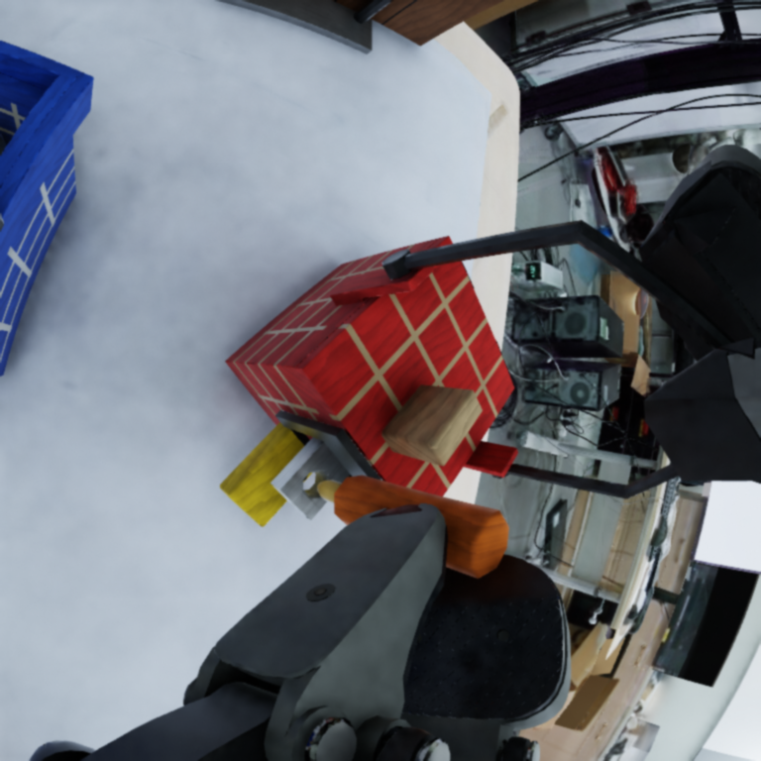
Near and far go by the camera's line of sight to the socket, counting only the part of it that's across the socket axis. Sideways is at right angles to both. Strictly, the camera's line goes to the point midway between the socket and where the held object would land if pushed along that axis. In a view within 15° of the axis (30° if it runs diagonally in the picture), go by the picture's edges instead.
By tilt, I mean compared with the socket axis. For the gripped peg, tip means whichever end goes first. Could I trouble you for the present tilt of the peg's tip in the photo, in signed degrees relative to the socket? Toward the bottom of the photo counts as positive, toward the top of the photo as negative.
+4°

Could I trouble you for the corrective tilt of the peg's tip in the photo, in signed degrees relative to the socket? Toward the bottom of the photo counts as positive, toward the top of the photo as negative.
-4°
